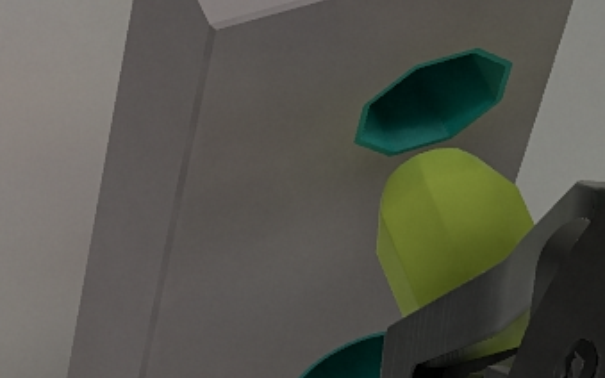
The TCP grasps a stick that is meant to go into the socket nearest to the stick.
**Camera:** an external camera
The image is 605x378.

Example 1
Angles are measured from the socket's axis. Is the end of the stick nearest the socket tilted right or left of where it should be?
right
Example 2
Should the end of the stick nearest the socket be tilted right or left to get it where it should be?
left
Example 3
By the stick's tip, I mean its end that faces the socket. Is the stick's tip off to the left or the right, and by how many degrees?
The right, 3°
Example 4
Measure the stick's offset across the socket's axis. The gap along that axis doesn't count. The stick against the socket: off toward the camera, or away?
away
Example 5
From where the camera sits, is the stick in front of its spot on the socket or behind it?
behind
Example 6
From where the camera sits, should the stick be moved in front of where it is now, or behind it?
in front
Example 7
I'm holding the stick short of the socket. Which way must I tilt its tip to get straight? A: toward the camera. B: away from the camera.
A
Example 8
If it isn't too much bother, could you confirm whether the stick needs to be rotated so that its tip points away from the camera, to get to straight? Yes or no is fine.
No
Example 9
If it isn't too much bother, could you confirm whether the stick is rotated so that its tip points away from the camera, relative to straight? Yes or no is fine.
Yes
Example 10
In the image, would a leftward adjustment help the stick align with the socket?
No
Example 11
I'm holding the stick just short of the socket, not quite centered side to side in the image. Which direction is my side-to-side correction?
Rightward.
